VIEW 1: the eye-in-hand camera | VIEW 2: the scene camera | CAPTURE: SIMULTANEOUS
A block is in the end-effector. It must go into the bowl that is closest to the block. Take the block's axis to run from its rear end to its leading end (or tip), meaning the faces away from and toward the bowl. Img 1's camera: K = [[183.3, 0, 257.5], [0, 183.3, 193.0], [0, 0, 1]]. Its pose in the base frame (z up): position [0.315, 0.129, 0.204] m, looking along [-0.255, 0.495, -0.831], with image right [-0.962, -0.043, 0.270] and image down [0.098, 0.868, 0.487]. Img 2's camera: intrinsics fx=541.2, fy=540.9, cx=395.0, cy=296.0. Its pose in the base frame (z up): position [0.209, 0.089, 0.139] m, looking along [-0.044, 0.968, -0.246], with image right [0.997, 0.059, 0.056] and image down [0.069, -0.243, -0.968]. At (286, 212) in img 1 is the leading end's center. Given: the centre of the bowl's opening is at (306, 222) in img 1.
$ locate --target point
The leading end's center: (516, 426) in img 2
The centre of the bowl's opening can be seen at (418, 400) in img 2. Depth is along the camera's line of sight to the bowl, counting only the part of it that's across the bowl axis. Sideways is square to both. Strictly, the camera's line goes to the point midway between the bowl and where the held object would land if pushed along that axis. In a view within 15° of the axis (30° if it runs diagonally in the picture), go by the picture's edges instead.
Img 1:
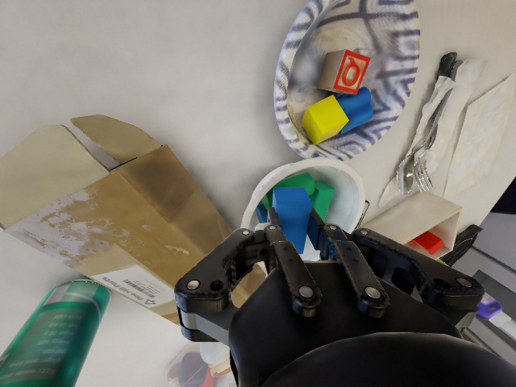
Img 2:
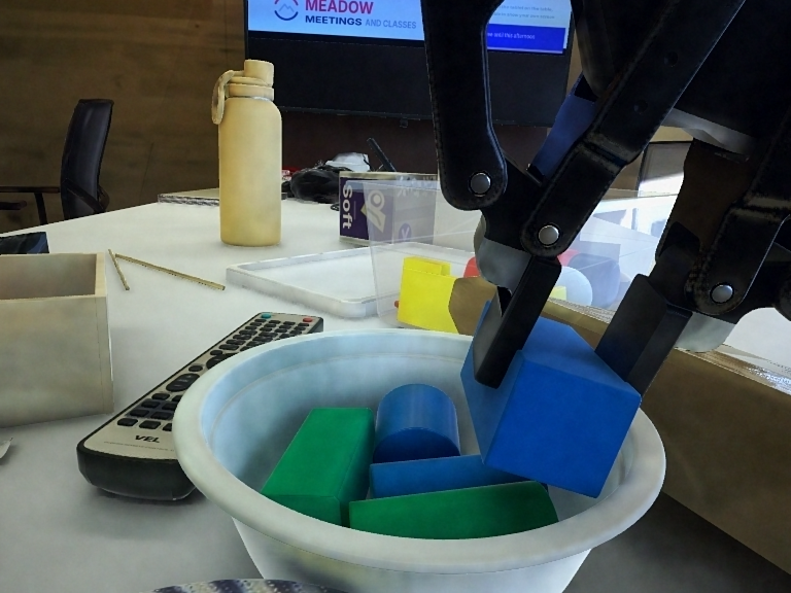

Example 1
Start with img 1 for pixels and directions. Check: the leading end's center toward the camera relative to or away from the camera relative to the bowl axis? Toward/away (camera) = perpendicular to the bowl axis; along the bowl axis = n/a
Toward
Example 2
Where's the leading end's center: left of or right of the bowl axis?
Left
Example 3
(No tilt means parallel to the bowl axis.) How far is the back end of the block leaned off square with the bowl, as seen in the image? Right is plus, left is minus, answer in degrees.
-12°
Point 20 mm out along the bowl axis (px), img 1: (315, 234)
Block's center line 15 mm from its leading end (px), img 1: (288, 221)
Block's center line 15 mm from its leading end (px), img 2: (534, 382)
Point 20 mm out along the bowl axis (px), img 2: (421, 345)
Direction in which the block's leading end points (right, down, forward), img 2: [-0.30, 0.93, 0.23]
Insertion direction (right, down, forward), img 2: [-0.06, 0.97, 0.25]
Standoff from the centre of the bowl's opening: 0.40 cm
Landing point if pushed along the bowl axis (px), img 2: (514, 439)
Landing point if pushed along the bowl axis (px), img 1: (284, 210)
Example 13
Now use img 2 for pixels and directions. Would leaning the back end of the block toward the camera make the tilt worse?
No
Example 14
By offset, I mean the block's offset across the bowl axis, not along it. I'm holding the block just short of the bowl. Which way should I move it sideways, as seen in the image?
Left.
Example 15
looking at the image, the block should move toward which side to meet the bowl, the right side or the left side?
the left side
